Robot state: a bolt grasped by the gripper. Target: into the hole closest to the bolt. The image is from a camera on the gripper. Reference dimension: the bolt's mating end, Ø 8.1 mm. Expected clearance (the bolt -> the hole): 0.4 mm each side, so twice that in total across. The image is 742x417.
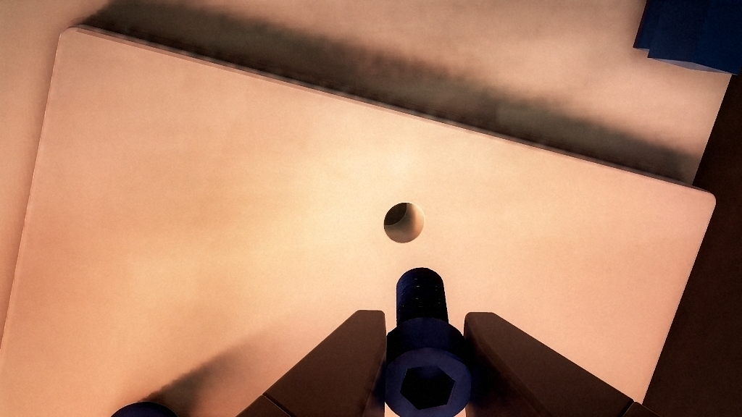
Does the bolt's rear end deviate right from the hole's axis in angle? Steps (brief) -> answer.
Leading end at (419, 287)
20 mm back along its center line: (424, 352)
If it were straight, that would be at (459, 335)
The difference has a component of 33.3 px left
At about 6.63 px/mm, that's 33.3 / 6.63 = 5.0 mm
Its rear end leans asin(5.0 / 20) = 14° that way, so its leading end points right
=> no
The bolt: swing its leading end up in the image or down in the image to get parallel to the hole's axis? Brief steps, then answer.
Leading end at (419, 287)
20 mm back along its center line: (424, 352)
If it were straight, that would be at (459, 335)
The difference has a component of 16.5 px down in the image
At about 6.36 px/mm, that's 16.5 / 6.36 = 2.6 mm
Its rear end leans asin(2.6 / 20) = 7° that way, so its leading end points up in the image
=> down
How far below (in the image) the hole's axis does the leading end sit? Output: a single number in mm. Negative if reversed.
0.6
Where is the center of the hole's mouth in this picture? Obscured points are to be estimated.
(404, 222)
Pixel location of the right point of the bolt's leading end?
(444, 288)
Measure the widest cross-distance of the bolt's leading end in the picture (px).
48 px
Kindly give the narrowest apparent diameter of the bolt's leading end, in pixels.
42 px
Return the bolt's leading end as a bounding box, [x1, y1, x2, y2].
[395, 265, 443, 308]
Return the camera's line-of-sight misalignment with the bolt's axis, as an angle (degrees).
28 degrees
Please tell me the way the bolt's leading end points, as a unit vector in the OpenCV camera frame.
[0.03, -0.38, 0.92]
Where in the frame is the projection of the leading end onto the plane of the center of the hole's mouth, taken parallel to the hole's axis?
(370, 227)
